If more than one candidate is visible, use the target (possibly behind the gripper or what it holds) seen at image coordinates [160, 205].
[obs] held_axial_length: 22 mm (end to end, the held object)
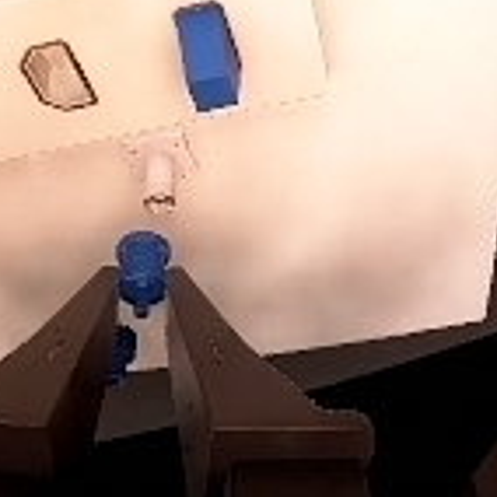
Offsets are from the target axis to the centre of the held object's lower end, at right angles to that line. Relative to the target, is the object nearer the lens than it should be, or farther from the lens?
Farther
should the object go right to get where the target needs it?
yes
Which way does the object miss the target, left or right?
left
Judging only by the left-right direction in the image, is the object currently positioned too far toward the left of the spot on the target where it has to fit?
Yes
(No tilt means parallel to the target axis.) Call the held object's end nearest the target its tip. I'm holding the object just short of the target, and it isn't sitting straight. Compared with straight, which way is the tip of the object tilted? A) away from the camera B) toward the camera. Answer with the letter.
A
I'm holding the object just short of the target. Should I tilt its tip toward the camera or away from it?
Toward the camera.
